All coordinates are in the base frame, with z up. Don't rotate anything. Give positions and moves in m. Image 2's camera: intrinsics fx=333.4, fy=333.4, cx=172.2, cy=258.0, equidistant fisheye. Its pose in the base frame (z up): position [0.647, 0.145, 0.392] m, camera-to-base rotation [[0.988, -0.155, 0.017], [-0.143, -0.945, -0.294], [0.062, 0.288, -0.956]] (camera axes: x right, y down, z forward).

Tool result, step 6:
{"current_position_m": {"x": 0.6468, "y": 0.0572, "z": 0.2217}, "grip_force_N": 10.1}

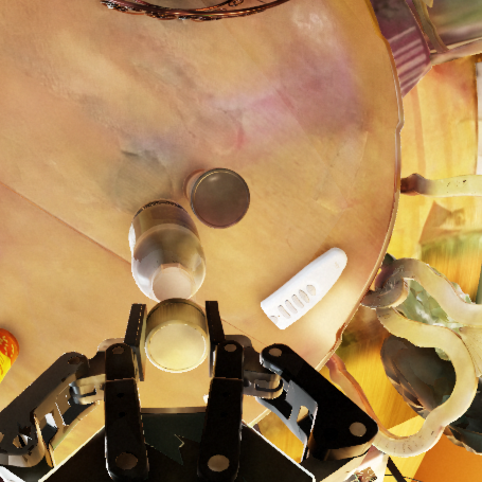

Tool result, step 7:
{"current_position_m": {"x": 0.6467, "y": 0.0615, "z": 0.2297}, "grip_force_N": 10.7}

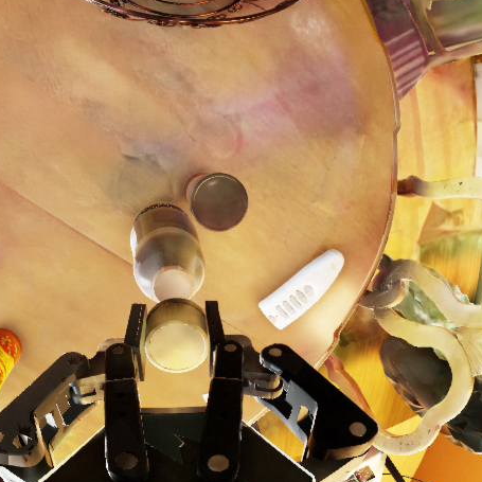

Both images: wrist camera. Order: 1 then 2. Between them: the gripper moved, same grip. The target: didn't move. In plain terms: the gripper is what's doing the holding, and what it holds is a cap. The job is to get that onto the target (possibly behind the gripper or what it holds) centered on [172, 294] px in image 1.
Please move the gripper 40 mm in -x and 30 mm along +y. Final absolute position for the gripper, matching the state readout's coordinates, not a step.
{"x": 0.6067, "y": 0.0915, "z": 0.2297}
